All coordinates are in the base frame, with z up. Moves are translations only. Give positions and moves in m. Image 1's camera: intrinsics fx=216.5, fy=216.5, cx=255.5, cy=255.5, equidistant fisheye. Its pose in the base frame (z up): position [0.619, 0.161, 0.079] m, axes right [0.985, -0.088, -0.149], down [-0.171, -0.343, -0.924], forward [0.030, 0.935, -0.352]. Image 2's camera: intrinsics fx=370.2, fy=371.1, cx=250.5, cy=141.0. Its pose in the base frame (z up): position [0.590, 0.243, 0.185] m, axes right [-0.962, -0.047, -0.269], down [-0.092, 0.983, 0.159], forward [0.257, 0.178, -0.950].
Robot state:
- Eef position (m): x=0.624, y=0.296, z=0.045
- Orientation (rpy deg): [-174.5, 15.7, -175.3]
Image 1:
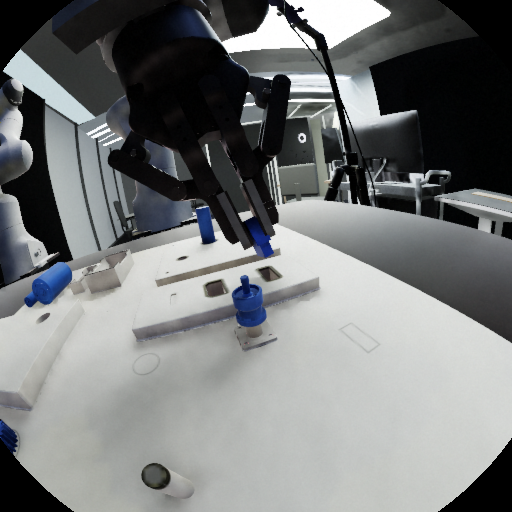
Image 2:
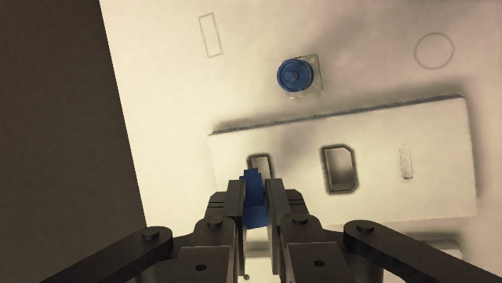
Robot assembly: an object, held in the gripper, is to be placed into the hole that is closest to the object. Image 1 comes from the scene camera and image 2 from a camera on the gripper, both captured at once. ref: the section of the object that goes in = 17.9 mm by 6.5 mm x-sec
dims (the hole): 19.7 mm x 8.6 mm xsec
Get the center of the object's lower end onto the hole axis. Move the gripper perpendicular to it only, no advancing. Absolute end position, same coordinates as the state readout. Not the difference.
x=0.624, y=0.296, z=0.045
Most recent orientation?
[-174.5, 15.7, -175.3]
